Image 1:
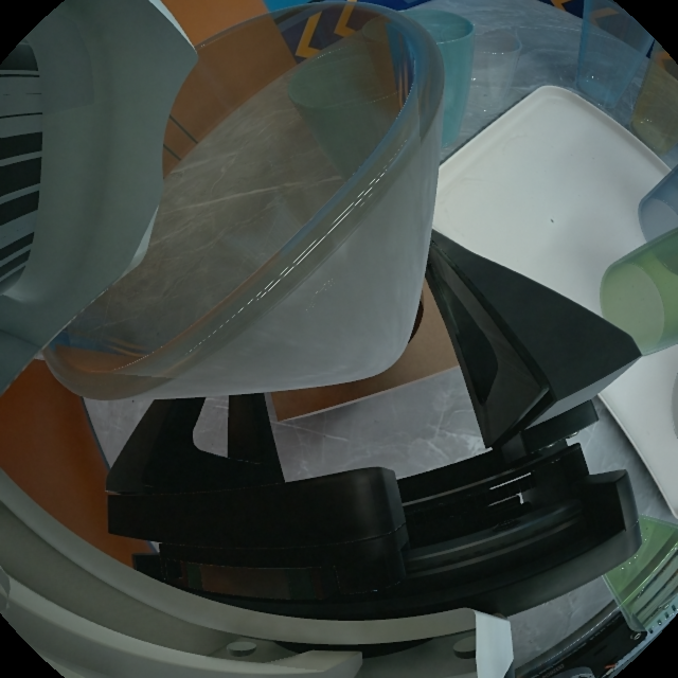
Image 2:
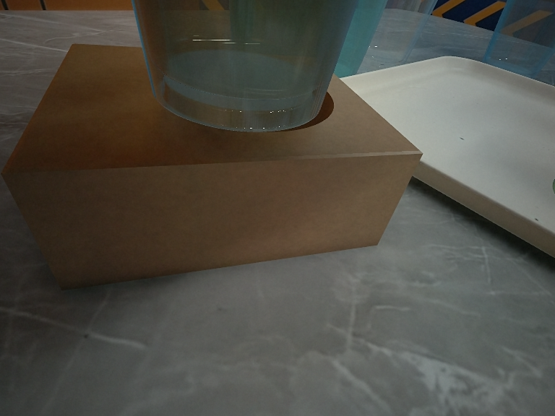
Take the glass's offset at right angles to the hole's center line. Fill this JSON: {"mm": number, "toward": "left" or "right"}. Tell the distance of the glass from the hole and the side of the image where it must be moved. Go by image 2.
{"mm": 3.3, "toward": "right"}
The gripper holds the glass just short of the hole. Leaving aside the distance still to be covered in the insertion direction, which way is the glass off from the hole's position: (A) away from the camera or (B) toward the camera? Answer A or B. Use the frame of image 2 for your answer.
B
